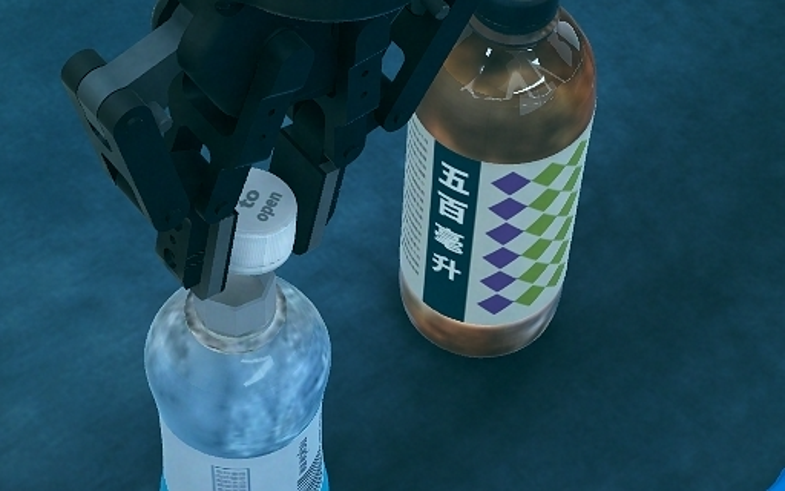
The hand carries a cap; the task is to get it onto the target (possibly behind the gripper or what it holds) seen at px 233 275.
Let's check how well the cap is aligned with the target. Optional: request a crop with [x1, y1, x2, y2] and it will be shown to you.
[130, 150, 350, 370]
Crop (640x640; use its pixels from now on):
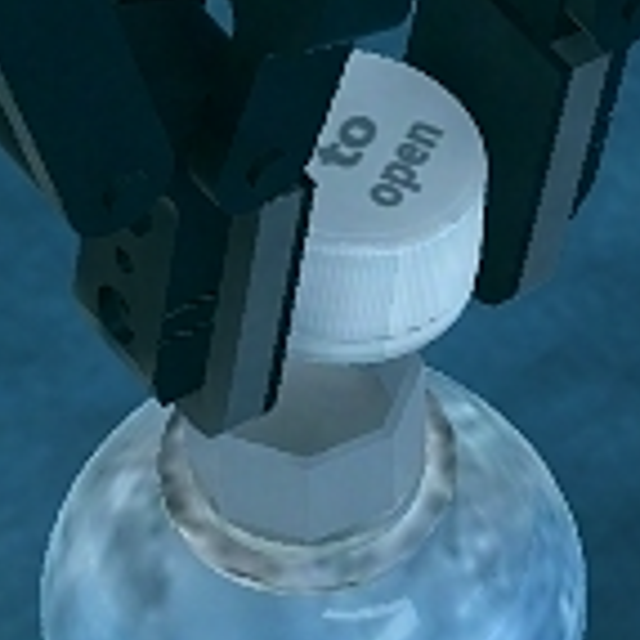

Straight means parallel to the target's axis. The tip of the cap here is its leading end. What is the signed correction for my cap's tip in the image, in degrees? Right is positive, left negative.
9°

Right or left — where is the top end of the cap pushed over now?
It is pushed over to the right.

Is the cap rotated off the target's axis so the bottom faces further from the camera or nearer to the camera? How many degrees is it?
Nearer, 8°

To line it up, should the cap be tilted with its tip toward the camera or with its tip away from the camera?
Tilt it 8° with its tip away from the camera.

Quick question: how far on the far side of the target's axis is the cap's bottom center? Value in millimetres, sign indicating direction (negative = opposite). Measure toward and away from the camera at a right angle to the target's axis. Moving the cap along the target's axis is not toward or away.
3.6

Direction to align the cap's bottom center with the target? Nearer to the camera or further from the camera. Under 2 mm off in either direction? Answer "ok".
Nearer

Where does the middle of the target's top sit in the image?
[302, 366]

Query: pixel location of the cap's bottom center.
[327, 255]

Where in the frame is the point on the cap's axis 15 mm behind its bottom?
[345, 155]

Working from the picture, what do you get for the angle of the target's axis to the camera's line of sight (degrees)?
35°

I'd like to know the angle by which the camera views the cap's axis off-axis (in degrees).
44°

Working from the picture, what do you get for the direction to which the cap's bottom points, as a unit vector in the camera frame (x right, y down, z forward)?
[-0.17, 0.68, 0.71]

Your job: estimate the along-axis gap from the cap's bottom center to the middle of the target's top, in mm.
14.7 mm

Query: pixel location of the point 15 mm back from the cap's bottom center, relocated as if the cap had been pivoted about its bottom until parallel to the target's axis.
[323, 170]

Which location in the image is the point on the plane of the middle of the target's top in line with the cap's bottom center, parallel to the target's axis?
[330, 336]
